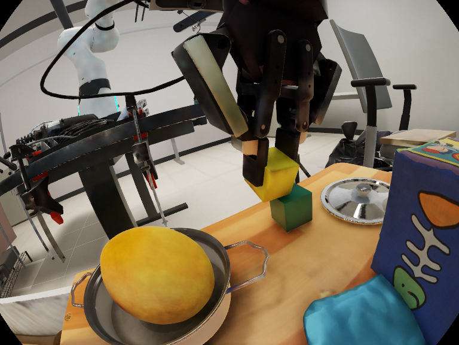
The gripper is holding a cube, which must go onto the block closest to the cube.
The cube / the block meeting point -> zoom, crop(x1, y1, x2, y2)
crop(160, 120, 310, 270)
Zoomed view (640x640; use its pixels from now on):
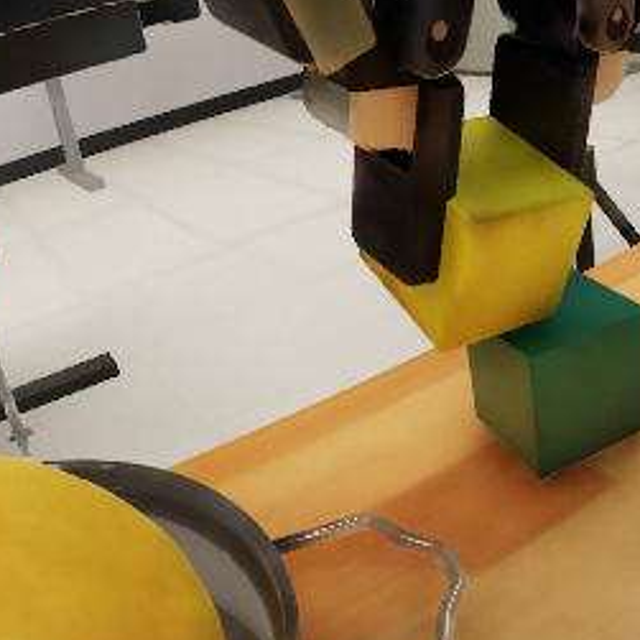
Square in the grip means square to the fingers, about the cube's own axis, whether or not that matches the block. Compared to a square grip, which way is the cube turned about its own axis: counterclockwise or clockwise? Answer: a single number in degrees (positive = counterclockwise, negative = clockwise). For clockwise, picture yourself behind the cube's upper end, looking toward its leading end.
-3
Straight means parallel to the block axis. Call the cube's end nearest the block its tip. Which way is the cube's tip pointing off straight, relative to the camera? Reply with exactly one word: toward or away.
away
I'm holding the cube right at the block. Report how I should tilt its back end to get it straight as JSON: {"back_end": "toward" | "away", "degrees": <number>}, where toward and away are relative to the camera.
{"back_end": "away", "degrees": 15}
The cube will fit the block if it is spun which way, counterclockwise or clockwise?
clockwise
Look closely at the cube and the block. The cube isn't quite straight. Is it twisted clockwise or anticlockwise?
anticlockwise
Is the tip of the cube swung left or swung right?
It's swung left.
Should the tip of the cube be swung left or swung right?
It should be swung right.
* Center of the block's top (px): (552, 306)
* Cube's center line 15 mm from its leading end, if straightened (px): (445, 215)
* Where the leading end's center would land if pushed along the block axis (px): (461, 324)
